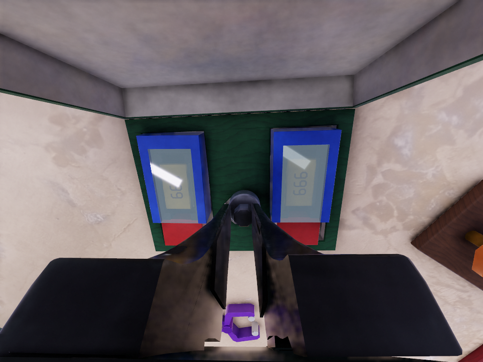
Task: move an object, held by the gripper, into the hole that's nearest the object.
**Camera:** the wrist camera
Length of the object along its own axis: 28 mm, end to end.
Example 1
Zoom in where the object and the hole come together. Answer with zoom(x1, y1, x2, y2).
zoom(190, 160, 290, 260)
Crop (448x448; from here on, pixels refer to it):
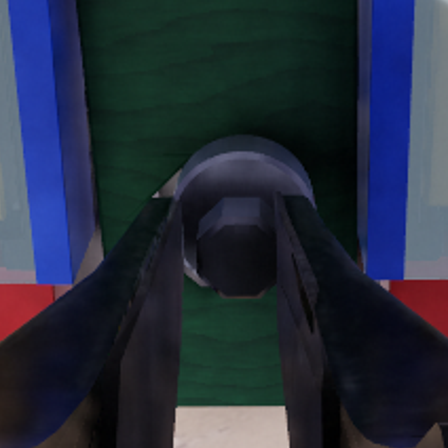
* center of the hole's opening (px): (226, 225)
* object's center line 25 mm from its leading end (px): (241, 253)
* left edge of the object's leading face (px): (174, 193)
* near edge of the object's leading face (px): (249, 133)
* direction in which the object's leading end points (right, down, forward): [0.03, -0.22, 0.97]
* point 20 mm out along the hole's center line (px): (221, 280)
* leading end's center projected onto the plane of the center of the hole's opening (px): (244, 188)
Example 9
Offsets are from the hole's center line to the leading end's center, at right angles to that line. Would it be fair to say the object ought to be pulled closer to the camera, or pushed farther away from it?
pushed
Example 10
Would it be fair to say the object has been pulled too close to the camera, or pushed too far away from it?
pulled
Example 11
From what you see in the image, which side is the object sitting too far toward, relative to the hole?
The right
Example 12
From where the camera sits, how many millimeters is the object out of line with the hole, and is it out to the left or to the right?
2.7 mm, to the right
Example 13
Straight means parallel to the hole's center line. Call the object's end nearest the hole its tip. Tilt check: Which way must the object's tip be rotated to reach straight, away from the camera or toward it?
The tip must be rotated 7° toward the camera.
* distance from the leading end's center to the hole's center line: 8.9 mm
